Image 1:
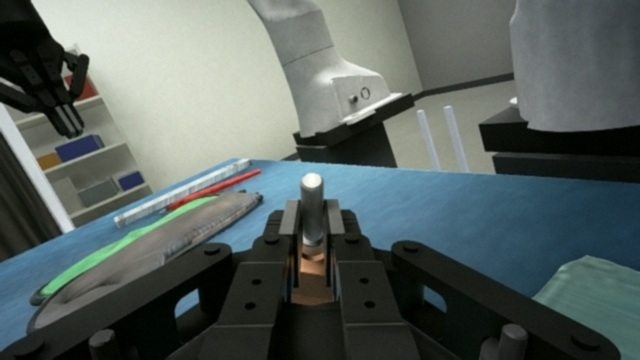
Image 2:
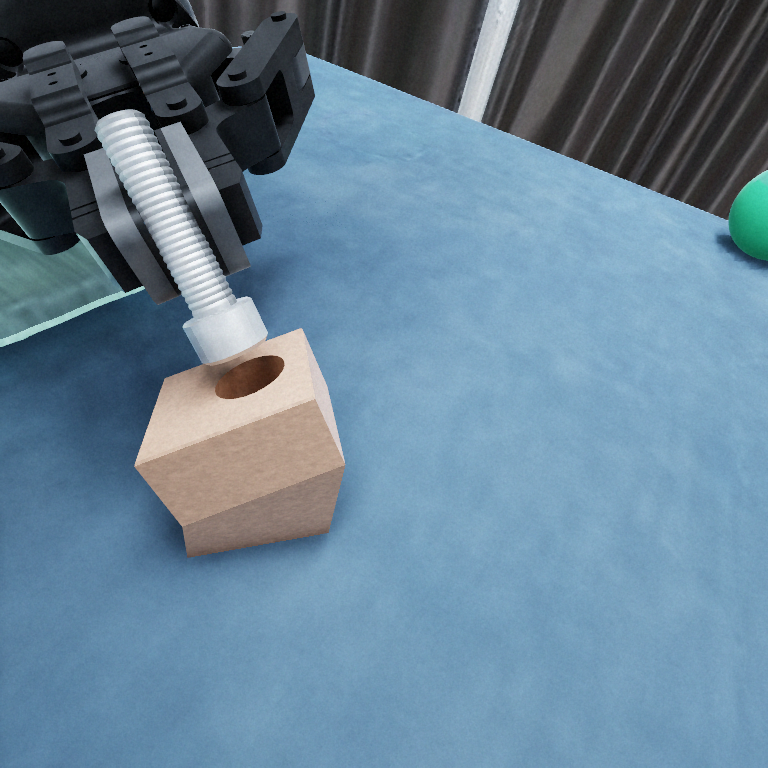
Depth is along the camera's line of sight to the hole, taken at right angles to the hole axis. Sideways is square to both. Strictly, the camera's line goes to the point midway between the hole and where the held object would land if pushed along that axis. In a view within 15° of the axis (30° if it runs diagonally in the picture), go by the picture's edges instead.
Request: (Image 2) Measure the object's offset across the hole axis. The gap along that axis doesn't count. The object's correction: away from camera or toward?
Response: Toward the camera.
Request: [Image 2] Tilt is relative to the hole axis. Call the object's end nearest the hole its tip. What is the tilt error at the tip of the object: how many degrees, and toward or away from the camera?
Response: 12° toward the camera
